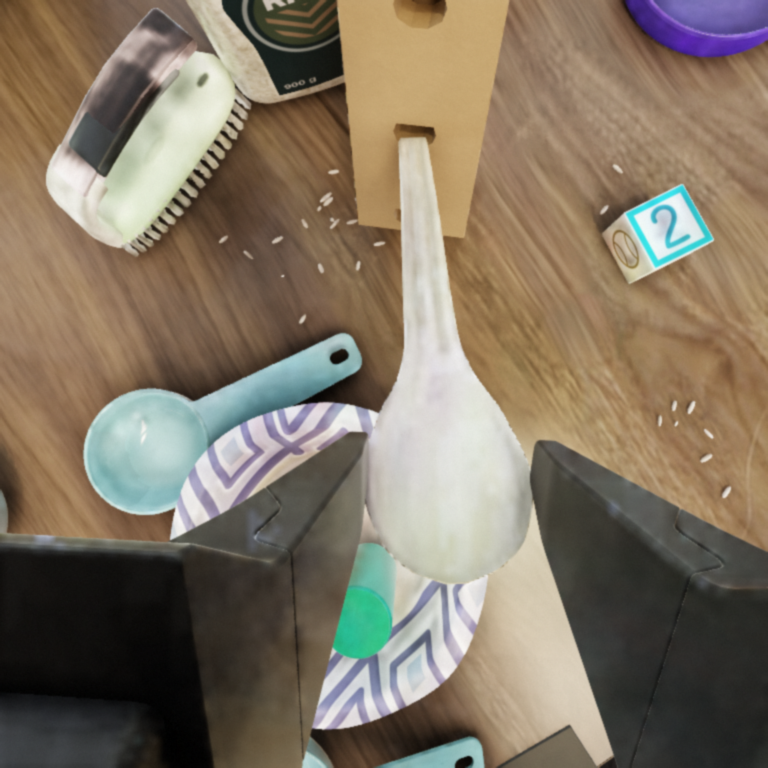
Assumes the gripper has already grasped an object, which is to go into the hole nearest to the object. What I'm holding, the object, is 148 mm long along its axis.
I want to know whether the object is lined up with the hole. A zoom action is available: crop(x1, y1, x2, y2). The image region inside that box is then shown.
crop(330, 90, 470, 230)
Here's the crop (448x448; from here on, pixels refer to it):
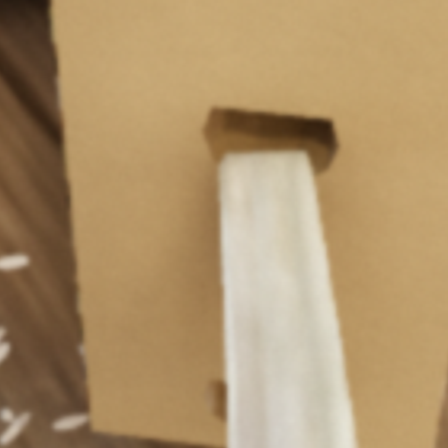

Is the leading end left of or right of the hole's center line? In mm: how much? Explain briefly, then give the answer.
Leading end at (264, 165), hole at (270, 148)
Gap along the axis ≈ 2.9 mm
Pushed straight in, it lands at (268, 147)
Its miss has a component of 1.5 px left
Scale that way ≈ 8.97 px/mm
Offset = 1.5 / 8.97 = 0.2 mm
Final answer: left, 0.2 mm

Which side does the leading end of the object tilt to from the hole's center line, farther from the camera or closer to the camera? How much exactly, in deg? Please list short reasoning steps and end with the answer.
Leading end at (264, 165)
30 mm back along its center line: (282, 344)
If it were straight, that would be at (220, 371)
The difference has a component of 33.8 px closer to the camera
At about 7.15 px/mm, that's 33.8 / 7.15 = 4.7 mm
Its tail end leans asin(4.7 / 30) = 9° that way, so its leading end points farther from the camera
Final answer: farther, 9°

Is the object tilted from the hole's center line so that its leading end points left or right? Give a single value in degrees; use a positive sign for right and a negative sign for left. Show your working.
Leading end at (264, 165)
30 mm back along its center line: (282, 344)
If it were straight, that would be at (220, 371)
The difference has a component of 55.1 px right
At about 9.78 px/mm, that's 55.1 / 9.78 = 5.6 mm
Its tail end leans asin(5.6 / 30) = 11° that way, so its leading end points left
Final answer: -11

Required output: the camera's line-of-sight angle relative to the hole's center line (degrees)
40°

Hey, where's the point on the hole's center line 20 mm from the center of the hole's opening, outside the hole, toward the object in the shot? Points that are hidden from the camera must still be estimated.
(241, 280)

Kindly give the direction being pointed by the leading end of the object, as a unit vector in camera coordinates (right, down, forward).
[-0.03, -0.85, 0.52]
